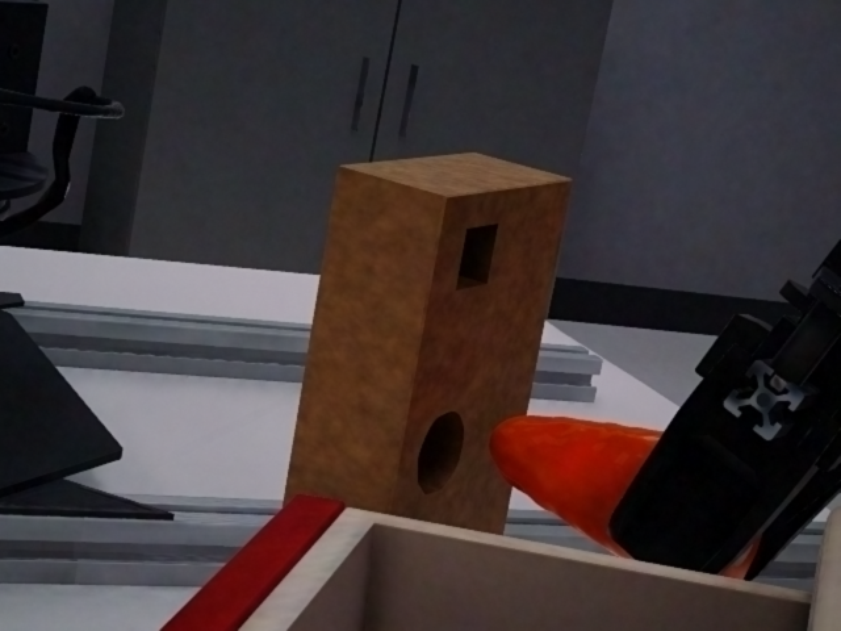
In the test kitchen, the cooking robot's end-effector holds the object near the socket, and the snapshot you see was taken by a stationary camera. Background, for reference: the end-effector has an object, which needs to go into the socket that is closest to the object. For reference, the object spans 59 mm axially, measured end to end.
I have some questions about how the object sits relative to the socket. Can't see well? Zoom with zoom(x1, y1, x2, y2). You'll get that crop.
zoom(380, 250, 680, 550)
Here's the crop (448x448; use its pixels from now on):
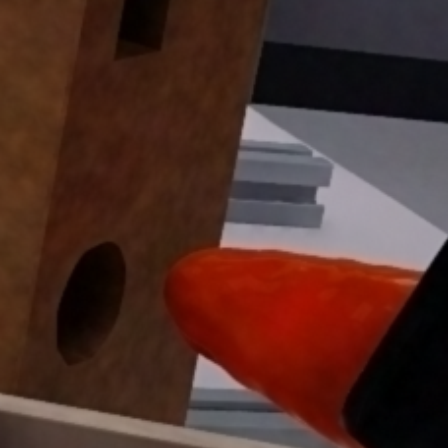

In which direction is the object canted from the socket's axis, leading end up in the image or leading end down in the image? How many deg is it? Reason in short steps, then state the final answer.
Leading end at (169, 280)
30 mm back along its center line: (354, 349)
If it were straight, that would be at (354, 345)
The difference has a component of 3.7 px down in the image
At about 7.21 px/mm, that's 3.7 / 7.21 = 0.5 mm
Its back end leans asin(0.5 / 30) = 1° that way, so its leading end points up in the image
=> up, 1 degree

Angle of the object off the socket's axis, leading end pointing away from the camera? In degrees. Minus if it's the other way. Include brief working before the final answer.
Leading end at (169, 280)
30 mm back along its center line: (354, 349)
If it were straight, that would be at (354, 345)
The difference has a component of 1.7 px away from the camera
At about 2.62 px/mm, that's 1.7 / 2.62 = 0.6 mm
Its back end leans asin(0.6 / 30) = 1° that way, so its leading end points towards the camera
=> -1

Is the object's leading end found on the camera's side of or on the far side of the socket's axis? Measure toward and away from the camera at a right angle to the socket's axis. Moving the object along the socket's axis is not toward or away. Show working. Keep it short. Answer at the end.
Leading end at (169, 280), socket at (91, 302)
Gap along the axis ≈ 8.1 mm
Pushed straight in, it lands at (121, 263)
Its miss has a component of 15.3 px away from the camera
Scale that way ≈ 3.08 px/mm
Offset = 15.3 / 3.08 = 5.0 mm
=> far side
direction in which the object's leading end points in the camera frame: [-0.84, -0.29, 0.46]
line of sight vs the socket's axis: 63 degrees
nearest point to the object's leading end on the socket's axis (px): (139, 319)
